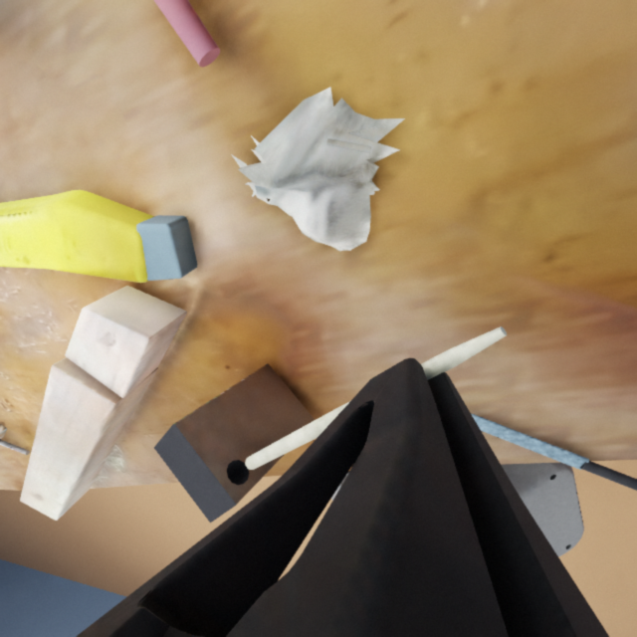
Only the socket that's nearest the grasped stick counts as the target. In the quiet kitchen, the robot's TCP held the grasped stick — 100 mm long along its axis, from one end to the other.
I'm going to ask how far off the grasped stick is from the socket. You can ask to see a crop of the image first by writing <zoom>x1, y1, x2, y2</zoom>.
<zoom>200, 420, 300, 520</zoom>
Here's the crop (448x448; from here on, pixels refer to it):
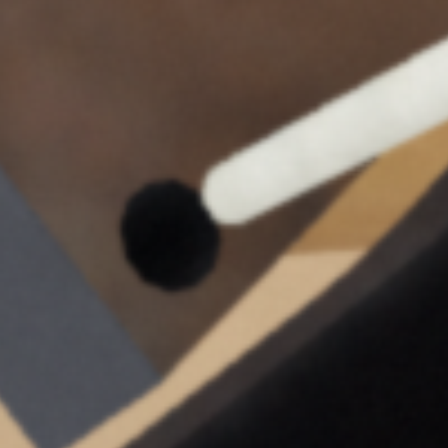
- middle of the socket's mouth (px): (171, 234)
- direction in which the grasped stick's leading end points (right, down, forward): [-0.61, 0.50, 0.62]

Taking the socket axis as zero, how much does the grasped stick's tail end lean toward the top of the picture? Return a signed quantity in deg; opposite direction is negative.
-6

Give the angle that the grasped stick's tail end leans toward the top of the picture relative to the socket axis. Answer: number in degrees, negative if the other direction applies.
-6
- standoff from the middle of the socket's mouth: 9.5 mm
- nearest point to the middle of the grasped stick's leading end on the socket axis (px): (225, 191)
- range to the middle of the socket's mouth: 15.4 cm
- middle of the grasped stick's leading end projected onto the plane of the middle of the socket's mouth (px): (175, 236)

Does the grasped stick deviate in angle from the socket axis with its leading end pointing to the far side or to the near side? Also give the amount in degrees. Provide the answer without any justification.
3 degrees to the far side

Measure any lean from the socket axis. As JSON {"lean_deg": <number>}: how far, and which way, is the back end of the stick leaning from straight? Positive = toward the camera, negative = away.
{"lean_deg": 3}
